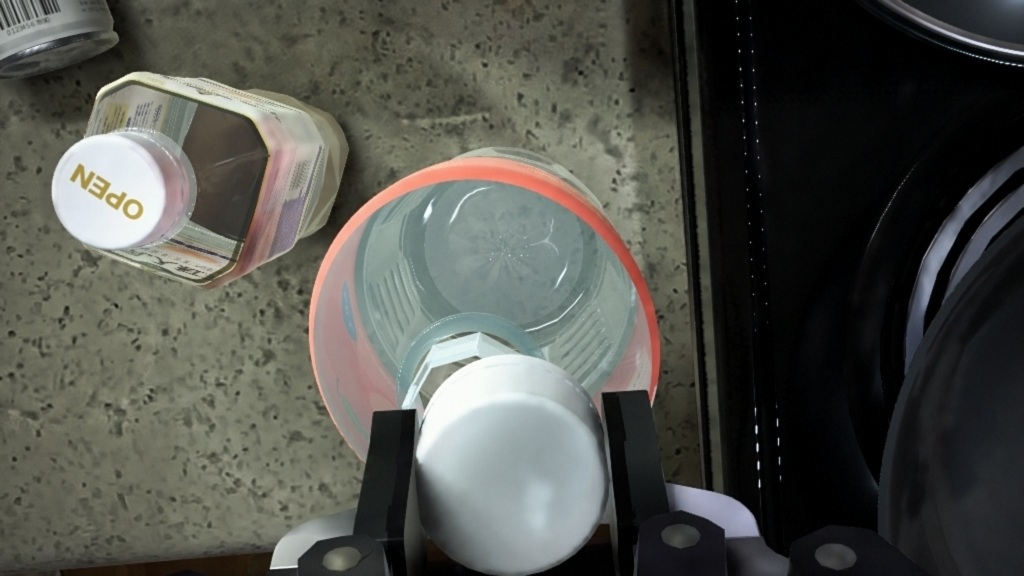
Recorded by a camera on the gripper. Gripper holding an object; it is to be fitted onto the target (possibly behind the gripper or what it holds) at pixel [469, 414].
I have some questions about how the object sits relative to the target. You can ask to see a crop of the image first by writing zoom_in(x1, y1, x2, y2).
zoom_in(340, 186, 730, 576)
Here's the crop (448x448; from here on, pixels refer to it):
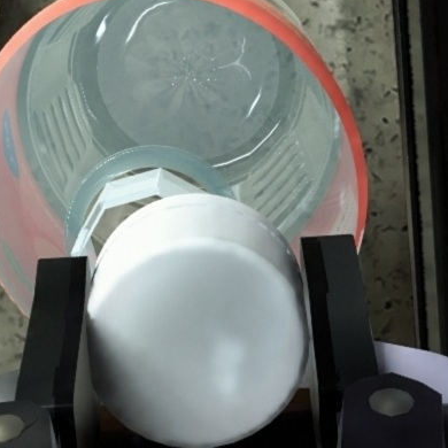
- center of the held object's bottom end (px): [197, 294]
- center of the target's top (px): [148, 262]
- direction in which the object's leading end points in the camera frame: [0.03, -0.21, 0.98]
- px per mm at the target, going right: 6.0

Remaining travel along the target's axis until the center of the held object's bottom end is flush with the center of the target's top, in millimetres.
Hard to tell when looking along the axis: probably 15 to 39 mm. A side view would settle it.
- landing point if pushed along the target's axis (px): [198, 253]

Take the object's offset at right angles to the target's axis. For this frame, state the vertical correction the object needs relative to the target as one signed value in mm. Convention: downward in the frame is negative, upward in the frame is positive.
-1.6 mm

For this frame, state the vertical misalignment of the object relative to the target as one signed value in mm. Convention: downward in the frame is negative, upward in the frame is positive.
+1.6 mm

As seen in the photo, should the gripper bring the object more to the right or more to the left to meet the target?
It should bring it more to the left.

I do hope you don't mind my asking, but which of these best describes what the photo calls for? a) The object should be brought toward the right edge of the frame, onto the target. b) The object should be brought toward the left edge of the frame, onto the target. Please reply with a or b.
b

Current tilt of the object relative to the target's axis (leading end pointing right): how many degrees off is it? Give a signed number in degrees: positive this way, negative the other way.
1

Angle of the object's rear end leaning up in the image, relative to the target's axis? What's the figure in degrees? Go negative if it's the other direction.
-4
